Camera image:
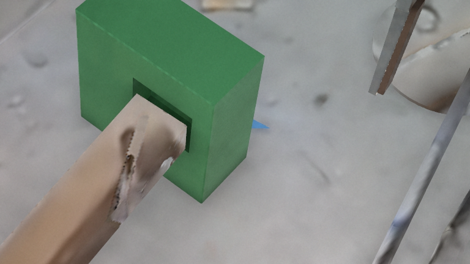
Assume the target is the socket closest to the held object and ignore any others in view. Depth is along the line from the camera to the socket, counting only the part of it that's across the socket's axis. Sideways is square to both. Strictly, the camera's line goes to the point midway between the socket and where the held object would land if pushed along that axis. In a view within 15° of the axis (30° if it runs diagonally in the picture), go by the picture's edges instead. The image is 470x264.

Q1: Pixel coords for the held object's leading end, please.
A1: [162, 120]
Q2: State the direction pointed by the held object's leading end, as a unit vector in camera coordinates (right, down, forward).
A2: [0.59, -0.68, 0.43]
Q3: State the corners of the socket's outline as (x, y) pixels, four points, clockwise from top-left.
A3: [132, 77], [192, 118], [188, 153], [132, 112]
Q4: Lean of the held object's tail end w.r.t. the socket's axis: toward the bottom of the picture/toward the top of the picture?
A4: Down
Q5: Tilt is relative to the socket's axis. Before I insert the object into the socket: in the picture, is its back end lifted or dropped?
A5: Dropped
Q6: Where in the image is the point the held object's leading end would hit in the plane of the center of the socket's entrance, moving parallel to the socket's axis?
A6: [163, 119]
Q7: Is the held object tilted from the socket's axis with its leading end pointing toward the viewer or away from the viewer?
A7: Toward
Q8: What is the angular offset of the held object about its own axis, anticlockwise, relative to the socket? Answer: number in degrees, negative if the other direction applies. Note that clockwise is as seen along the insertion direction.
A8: -2
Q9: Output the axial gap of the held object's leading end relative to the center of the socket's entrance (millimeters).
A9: 1.1 mm
